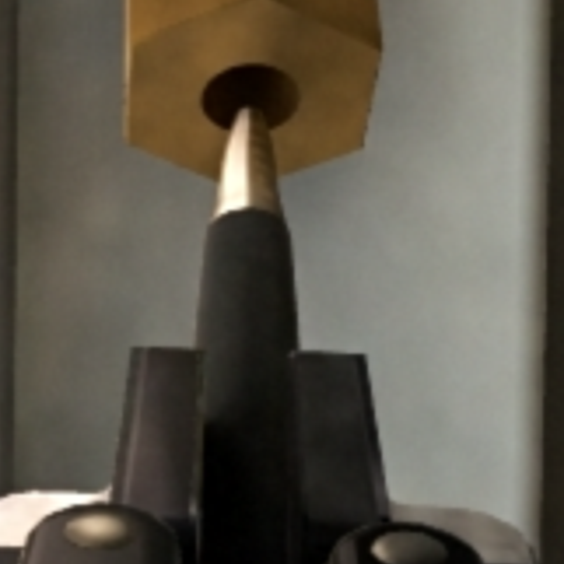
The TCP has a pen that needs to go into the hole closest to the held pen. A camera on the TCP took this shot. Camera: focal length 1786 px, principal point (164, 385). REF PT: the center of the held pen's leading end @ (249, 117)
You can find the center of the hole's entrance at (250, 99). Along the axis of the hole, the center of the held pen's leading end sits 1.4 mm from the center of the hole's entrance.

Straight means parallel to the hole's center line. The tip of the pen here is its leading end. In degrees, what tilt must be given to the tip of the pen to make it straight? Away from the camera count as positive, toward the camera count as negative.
-10°
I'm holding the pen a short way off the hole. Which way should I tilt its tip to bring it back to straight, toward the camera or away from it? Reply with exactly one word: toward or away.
toward
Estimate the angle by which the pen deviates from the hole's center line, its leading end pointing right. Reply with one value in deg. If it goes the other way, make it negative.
+3
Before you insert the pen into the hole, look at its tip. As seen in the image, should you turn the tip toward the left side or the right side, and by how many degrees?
The left side, 3 degrees
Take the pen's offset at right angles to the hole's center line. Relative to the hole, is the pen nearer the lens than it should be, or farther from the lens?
Farther
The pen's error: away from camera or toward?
Away from the camera.
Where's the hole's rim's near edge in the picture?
(248, 63)
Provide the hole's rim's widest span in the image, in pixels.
99 px
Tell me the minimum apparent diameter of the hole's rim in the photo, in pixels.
69 px
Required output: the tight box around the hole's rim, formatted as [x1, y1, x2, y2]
[201, 63, 300, 133]
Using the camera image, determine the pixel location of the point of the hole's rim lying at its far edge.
(252, 133)
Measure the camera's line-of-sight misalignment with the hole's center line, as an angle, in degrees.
46 degrees
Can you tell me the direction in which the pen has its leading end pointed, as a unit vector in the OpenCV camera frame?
[0.04, -0.71, 0.70]
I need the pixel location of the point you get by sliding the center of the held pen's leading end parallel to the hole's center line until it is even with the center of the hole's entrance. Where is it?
(249, 109)
